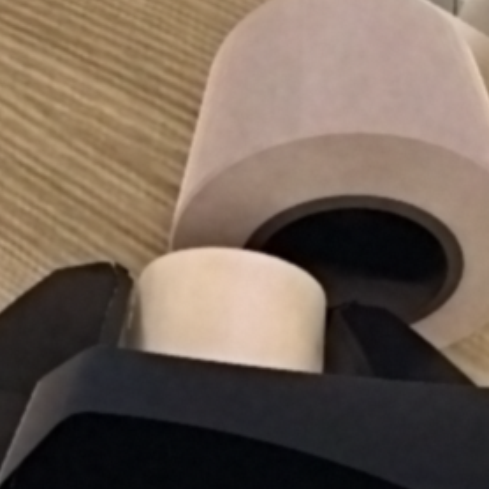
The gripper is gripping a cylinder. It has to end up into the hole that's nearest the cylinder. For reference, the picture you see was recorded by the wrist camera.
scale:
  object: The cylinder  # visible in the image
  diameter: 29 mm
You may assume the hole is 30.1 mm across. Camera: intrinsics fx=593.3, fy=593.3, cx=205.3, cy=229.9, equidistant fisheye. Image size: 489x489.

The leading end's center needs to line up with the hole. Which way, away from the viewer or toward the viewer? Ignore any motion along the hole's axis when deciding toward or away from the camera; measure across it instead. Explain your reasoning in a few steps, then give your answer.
Leading end at [232, 294], hole at [351, 276]
Gap along the axis ≈ 3.2 mm
Pushed straight in, it lands at [234, 277]
Its miss has a component of 8.6 px away from the viewer
Scale that way ≈ 3.92 px/mm
Offset = 8.6 / 3.92 = 2.2 mm
Final answer: Toward
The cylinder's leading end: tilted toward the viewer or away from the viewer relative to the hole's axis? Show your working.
If it were straight, the cylinder would be seen about 55° from end-on
It's seen about 64° from end-on
Its back end leans 64 - 55 = 9° away from the viewer, so its leading end points toward the viewer
Final answer: Toward
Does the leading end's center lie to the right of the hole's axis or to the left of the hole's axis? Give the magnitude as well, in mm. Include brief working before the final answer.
Leading end at [232, 294], hole at [351, 276]
Gap along the axis ≈ 3.2 mm
Pushed straight in, it lands at [234, 277]
Its miss has a component of 117.1 px to the left
Scale that way ≈ 6.41 px/mm
Offset = 117.1 / 6.41 = 18.3 mm
Final answer: Left, 18.3 mm
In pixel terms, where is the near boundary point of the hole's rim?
[363, 207]
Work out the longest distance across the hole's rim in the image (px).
194 px
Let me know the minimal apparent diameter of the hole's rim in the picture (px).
120 px
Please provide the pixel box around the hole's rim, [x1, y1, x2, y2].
[254, 207, 448, 328]
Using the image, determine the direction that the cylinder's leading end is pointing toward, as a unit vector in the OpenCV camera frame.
[0.13, -0.84, 0.53]
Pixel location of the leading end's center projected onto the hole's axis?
[351, 293]
